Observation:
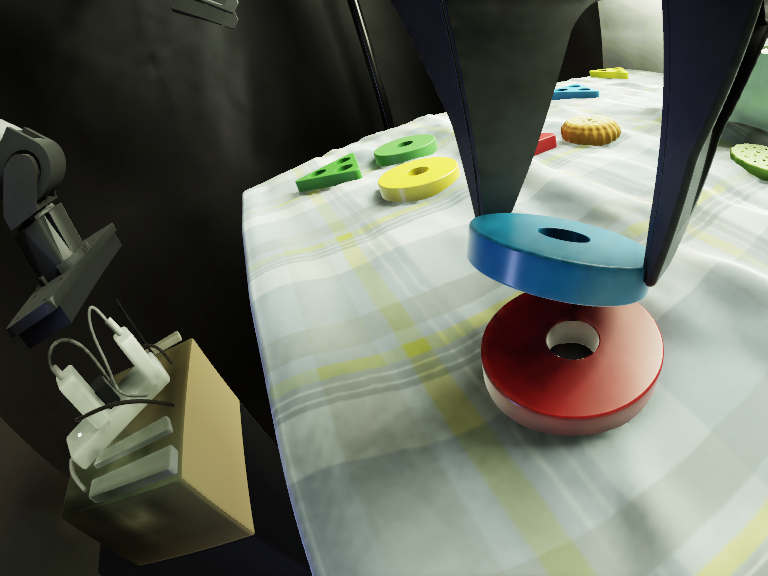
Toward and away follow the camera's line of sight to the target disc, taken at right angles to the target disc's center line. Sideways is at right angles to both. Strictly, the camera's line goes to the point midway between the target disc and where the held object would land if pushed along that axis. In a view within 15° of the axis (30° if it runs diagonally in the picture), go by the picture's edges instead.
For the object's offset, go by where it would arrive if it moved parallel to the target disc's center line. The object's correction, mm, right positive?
3.8 mm
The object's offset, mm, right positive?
-3.8 mm
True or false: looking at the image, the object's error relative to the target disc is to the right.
False
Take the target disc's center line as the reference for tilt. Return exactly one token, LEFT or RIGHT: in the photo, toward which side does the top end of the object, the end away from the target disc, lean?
RIGHT
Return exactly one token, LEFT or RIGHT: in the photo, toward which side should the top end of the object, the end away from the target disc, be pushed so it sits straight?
LEFT
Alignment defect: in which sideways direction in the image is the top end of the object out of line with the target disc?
Right
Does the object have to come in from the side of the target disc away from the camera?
Yes
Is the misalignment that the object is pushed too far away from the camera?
Yes
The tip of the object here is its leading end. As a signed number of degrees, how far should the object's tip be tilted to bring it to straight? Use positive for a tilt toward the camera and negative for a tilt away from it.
-18°
